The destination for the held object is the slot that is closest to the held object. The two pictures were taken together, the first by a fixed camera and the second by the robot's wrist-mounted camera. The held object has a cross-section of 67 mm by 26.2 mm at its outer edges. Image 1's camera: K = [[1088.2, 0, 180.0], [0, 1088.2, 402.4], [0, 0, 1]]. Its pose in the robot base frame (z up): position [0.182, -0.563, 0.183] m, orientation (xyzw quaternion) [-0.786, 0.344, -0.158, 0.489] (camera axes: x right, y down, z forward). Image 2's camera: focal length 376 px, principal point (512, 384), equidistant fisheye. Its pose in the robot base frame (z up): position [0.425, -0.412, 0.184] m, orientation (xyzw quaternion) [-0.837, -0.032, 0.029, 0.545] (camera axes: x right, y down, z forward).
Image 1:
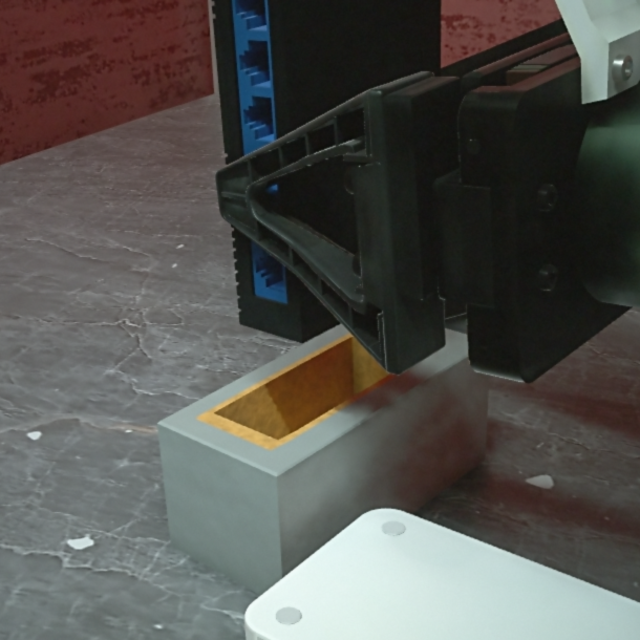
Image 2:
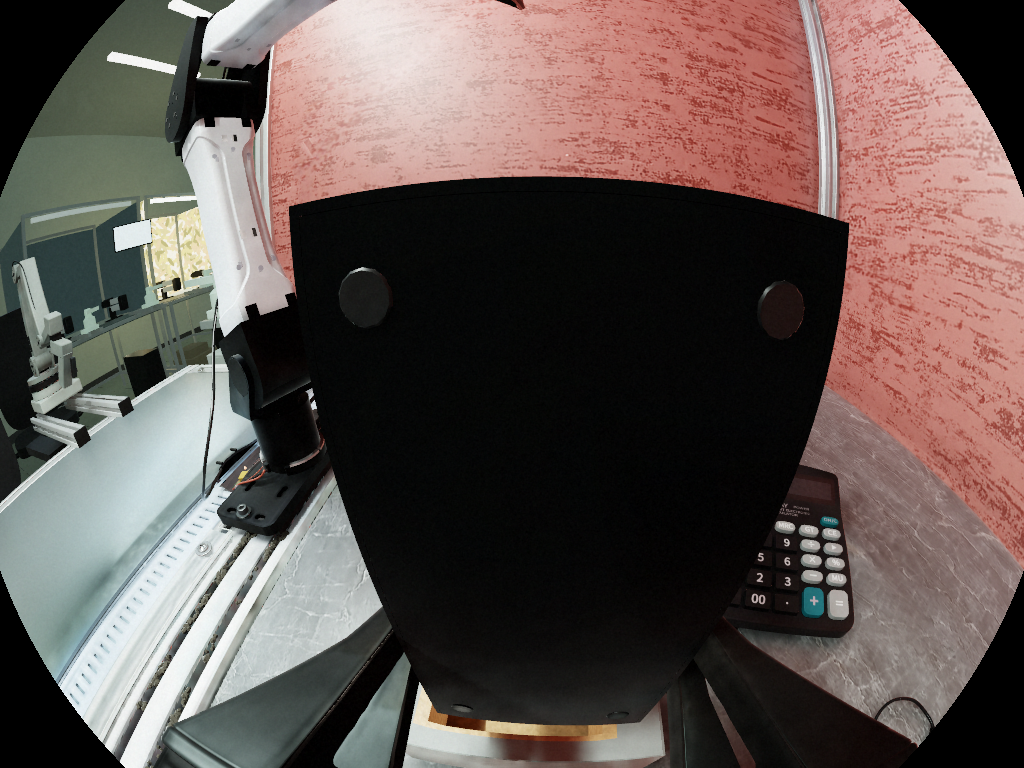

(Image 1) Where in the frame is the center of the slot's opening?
(318, 384)
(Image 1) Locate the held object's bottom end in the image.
(342, 296)
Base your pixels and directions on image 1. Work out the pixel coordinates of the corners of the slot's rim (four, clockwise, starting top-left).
(212, 412), (351, 336), (418, 357), (279, 440)
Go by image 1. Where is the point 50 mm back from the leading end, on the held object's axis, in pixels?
(335, 136)
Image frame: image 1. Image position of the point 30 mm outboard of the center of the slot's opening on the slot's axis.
(315, 297)
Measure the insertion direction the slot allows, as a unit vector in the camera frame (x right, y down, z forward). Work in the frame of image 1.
[0.09, 0.88, 0.47]
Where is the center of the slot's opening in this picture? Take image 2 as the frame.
(517, 704)
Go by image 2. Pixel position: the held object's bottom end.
(540, 692)
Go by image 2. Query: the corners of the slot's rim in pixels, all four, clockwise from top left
(440, 666), (600, 677), (602, 735), (427, 722)
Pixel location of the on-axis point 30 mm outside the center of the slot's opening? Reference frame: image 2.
(516, 680)
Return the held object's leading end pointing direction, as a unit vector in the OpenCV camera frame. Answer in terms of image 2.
[0.01, 0.92, 0.38]
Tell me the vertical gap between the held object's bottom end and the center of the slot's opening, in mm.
28 mm
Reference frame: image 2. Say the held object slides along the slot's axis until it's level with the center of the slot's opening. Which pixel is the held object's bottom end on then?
(537, 712)
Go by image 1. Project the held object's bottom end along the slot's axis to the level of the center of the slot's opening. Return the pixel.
(343, 377)
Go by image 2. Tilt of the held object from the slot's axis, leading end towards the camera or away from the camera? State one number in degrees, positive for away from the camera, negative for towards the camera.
-1.4
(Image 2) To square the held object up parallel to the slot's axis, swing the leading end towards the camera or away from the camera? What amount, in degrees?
Away, 1.4°
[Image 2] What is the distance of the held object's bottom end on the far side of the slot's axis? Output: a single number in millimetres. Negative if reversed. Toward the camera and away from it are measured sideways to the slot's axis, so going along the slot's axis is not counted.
-4
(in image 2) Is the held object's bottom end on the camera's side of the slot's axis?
Yes
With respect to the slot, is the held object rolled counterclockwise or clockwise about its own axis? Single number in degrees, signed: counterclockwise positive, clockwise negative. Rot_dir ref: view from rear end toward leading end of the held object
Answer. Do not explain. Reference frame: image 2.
-0.4
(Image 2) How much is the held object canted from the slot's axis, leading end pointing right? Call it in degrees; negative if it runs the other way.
0.0
